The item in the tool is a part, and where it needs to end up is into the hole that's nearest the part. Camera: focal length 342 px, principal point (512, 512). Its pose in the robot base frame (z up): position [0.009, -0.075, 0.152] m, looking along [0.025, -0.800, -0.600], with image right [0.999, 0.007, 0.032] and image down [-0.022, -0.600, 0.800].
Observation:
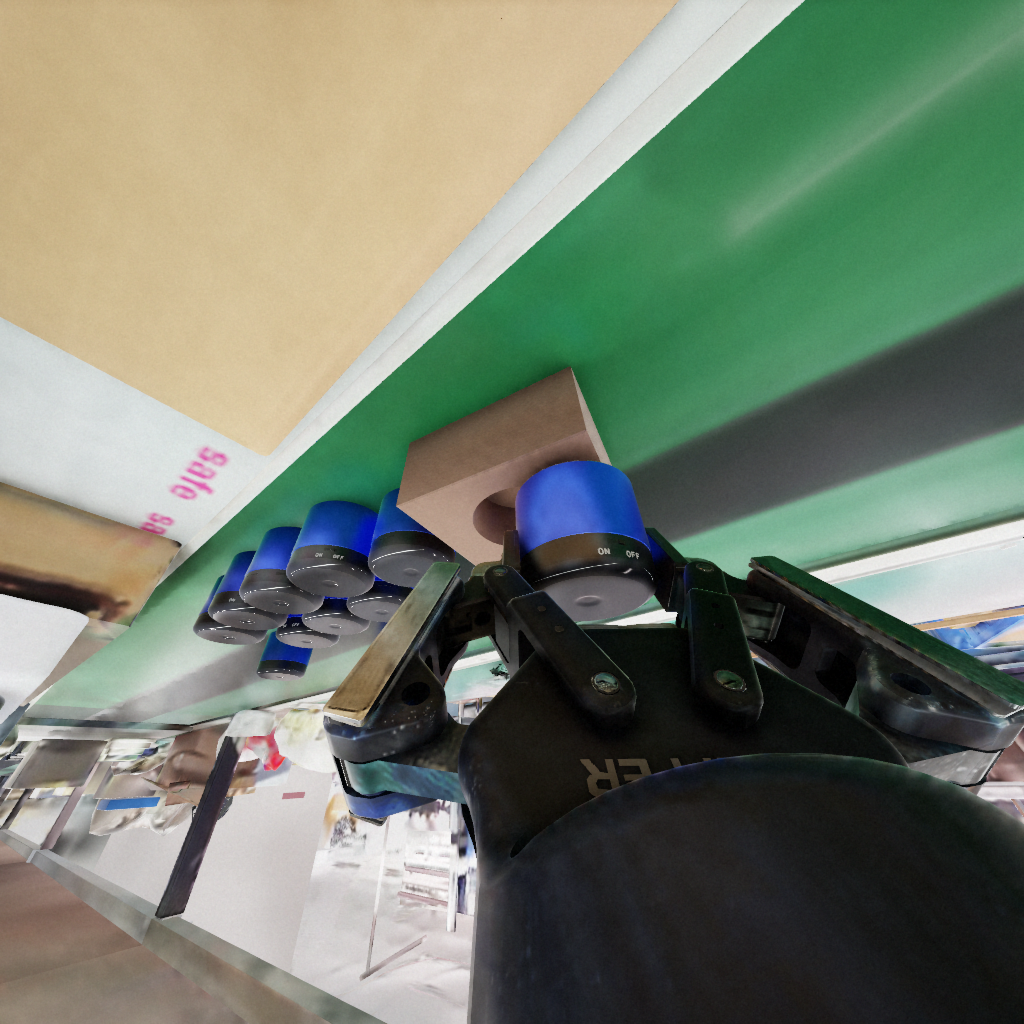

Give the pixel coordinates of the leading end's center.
(572, 501)

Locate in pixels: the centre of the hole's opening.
(524, 520)

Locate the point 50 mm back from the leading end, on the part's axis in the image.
(587, 592)

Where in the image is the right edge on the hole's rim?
(577, 514)

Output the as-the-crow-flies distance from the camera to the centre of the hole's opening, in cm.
19.8 cm

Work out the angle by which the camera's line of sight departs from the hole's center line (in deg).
55°

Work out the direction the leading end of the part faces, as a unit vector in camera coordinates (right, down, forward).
[-0.01, -0.80, 0.60]

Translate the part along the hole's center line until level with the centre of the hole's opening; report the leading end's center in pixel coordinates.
(571, 492)

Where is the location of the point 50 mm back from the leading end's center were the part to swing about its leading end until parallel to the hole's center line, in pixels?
(589, 592)

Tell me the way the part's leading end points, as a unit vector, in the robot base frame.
[0.02, 0.00, -1.00]

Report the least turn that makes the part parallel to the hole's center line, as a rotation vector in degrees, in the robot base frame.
[0, 1, 0]

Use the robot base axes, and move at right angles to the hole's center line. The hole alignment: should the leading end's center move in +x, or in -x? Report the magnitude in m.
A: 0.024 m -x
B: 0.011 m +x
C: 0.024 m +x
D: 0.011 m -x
A

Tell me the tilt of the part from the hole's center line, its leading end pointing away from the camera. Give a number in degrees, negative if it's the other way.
0

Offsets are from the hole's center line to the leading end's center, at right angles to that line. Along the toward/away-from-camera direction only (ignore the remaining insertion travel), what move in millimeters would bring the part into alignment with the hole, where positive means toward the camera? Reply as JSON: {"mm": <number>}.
{"mm": -20}

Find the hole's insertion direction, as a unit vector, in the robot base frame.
[0.00, 0.00, -1.00]
